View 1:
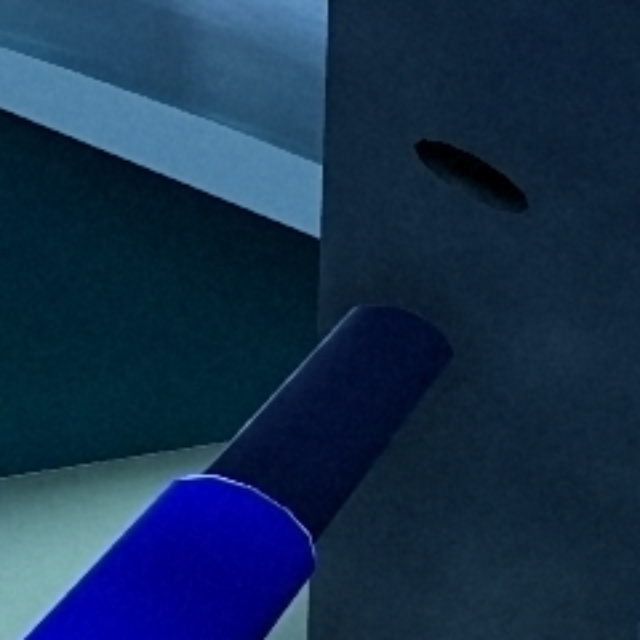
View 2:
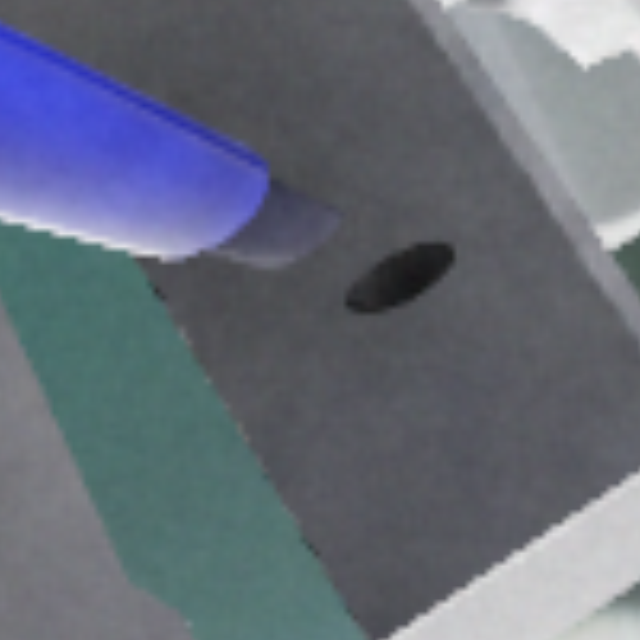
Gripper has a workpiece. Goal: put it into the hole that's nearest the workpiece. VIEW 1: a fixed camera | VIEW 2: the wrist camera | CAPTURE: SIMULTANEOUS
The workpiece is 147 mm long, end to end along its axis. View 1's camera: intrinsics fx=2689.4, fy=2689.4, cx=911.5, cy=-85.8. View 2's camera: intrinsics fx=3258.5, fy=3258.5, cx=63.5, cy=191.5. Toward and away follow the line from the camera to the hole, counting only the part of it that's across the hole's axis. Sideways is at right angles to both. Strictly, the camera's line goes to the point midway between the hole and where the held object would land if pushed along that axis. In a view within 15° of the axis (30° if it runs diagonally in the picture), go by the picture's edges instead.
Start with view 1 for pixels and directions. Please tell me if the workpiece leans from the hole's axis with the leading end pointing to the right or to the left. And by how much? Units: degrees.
Left, 2°
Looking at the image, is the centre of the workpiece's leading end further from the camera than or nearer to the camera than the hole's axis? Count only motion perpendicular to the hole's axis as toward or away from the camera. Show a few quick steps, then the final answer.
View 1: leading end at (419, 313), hole at (471, 176)
View 2: leading end at (308, 241), hole at (400, 278)
Let g be the gap along the axis, d the offset away from view 1's camera, and s the offset to the right in view 1
s ≈ 3.6 mm
In view 1 it looks 8.3 mm out along the axis: 0.76 g + 0.65 d - 0.01 s = 8.3
In view 2 it looks 1.7 mm across the axis (down is positive): -0.74 d + 0.67 s = 1.7
Solving: g = 10.1 mm, d = 1.0 mm
Answer: Further
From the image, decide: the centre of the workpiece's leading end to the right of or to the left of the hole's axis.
Right
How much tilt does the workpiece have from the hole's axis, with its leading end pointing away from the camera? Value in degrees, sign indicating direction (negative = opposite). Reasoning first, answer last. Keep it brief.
If it were straight, the workpiece would be seen about 52° from end-on
It's seen about 47° from end-on
Its tail end leans 52 - 47 = 5° nearer to the camera, so its leading end points further from the camera
Answer: +5
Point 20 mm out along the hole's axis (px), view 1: (291, 364)
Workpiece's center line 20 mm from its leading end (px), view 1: (247, 519)
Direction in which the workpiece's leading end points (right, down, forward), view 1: [0.33, -0.46, 0.83]
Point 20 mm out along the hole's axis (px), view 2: (317, 217)
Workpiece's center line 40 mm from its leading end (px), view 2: (82, 158)
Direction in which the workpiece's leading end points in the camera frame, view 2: [0.39, 0.13, 0.91]
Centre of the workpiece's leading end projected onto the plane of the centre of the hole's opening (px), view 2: (350, 271)
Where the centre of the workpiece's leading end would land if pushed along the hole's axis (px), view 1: (505, 221)
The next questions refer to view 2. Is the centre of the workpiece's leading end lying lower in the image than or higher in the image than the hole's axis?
Higher
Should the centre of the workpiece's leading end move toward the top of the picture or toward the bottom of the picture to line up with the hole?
Down
